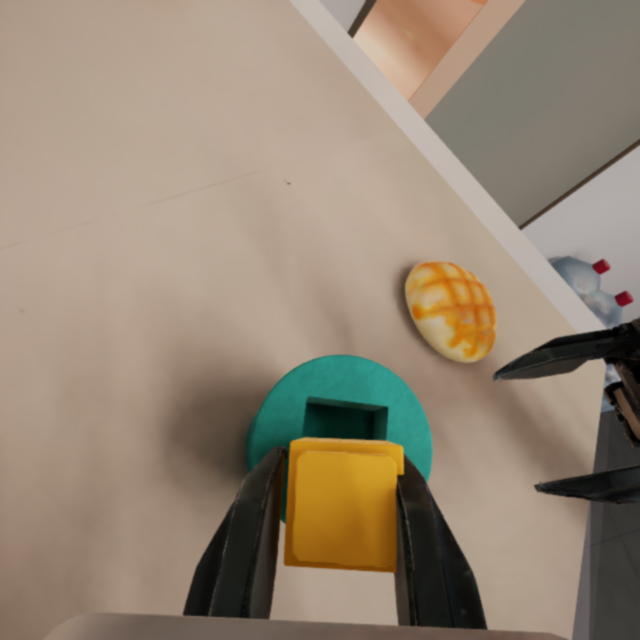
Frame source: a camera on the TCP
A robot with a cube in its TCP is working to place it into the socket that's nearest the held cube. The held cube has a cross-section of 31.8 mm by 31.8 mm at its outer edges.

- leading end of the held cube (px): [344, 484]
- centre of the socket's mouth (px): [343, 444]
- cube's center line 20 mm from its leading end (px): [344, 493]
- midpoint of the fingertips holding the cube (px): [345, 442]
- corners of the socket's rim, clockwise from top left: [307, 395], [388, 406], [382, 495], [295, 484]
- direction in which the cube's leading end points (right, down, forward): [0.06, 0.25, 0.97]
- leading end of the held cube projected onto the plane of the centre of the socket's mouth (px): [341, 482]

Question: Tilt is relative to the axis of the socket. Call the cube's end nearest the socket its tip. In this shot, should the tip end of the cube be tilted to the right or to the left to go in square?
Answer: It should be tilted to the left.

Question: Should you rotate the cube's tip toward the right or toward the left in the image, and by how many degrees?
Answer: Toward the left, 8°

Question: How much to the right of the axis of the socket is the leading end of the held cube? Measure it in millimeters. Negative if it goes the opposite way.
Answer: -1.1

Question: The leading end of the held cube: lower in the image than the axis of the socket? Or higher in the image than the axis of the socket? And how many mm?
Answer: 14.0 mm lower

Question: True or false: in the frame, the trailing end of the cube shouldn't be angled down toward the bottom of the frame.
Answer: True

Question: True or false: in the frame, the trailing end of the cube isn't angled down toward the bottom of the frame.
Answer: False

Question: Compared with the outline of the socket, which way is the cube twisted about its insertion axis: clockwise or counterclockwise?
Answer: It's twisted counterclockwise.

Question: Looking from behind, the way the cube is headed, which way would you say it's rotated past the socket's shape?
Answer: Counterclockwise.
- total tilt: 8°
